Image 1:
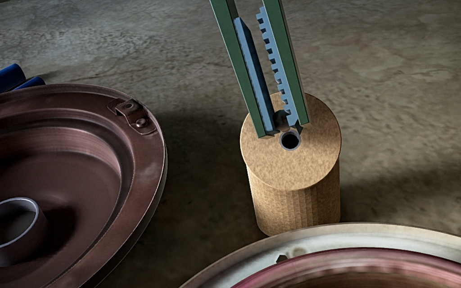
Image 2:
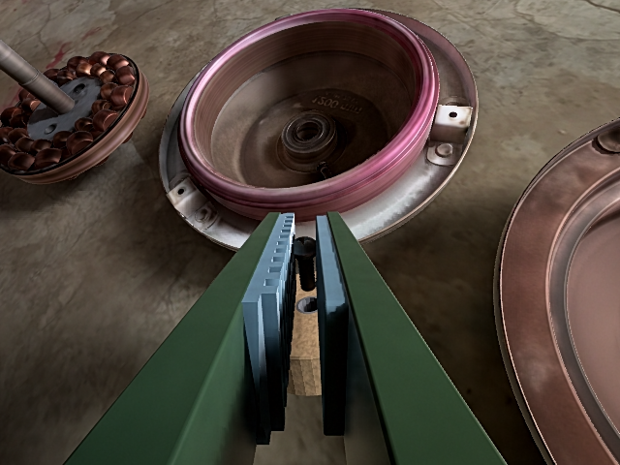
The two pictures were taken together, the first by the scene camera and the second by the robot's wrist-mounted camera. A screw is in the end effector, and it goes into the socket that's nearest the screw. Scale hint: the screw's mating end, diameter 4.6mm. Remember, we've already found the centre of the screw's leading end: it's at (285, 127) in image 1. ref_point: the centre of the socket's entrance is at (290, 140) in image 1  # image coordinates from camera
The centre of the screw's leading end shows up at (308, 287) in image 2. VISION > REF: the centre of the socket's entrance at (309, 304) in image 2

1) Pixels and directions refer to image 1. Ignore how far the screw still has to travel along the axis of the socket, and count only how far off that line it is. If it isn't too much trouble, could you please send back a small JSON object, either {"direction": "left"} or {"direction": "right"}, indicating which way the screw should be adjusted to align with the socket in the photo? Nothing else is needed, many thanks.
{"direction": "right"}

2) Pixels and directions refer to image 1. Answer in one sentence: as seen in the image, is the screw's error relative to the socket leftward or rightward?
Its error is leftward.

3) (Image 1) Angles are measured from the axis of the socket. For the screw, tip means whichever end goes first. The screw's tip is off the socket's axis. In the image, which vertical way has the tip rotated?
Down

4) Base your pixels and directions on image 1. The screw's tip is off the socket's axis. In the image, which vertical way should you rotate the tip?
Up

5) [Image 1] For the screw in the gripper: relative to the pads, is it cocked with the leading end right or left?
left

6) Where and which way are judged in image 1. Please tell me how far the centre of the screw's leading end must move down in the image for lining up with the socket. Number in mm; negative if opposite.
4.3

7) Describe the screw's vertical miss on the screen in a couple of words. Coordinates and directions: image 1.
Too far up
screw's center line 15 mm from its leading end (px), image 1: (282, 119)
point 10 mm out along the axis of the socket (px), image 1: (289, 137)
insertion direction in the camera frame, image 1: [0.13, 0.10, 0.99]
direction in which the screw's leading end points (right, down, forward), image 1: [0.18, 0.17, 0.97]
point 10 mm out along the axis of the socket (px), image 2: (305, 278)
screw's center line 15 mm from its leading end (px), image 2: (303, 243)
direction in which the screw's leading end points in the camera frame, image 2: [0.09, 0.90, 0.44]
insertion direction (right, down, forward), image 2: [0.12, 0.92, 0.36]
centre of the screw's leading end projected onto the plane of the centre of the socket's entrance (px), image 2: (312, 313)
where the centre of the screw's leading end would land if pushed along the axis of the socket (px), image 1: (285, 130)

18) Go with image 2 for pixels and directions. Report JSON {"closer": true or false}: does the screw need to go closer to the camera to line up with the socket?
{"closer": false}

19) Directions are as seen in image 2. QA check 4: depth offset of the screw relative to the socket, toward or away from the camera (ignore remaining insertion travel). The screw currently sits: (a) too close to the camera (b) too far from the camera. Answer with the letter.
a

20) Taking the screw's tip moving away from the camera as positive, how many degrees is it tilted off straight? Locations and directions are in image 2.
5°
